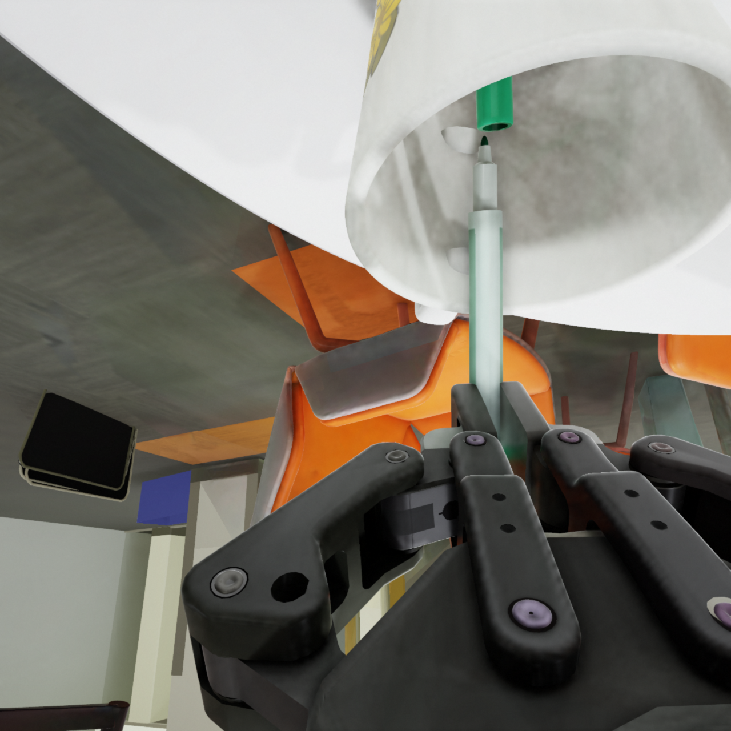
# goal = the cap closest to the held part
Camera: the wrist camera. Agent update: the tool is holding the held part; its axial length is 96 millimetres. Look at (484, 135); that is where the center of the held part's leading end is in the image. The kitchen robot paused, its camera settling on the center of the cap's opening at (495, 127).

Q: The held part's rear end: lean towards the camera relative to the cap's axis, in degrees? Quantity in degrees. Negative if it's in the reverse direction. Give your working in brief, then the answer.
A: If it were straight, the held part would be seen about 77° from end-on
It's seen about 76° from end-on
Its rear end leans 77 - 76 = 1° towards the camera, so its leading end points away from the camera
Answer: 1
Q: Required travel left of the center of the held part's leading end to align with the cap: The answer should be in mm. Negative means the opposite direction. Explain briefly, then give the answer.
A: Leading end at (484, 135), cap at (495, 127)
Gap along the axis ≈ 2.1 mm
Pushed straight in, it lands at (484, 128)
Its miss has a component of 11.0 px left
Scale that way ≈ 3.58 px/mm
Offset = 11.0 / 3.58 = 3.1 mm
Answer: -3.1
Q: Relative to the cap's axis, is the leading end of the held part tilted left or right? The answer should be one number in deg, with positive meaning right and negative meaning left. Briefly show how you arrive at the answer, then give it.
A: Leading end at (484, 135)
50 mm back along its center line: (485, 309)
If it were straight, that would be at (489, 308)
The difference has a component of 4.2 px left
At about 3.38 px/mm, that's 4.2 / 3.38 = 1.2 mm
Its rear end leans asin(1.2 / 50) = 1° that way, so its leading end points right
Answer: 1
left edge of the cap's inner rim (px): (482, 128)
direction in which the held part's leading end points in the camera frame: [-0.04, -0.99, -0.15]
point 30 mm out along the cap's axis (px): (498, 233)
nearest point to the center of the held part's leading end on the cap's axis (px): (495, 134)
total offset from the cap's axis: 3.1 mm
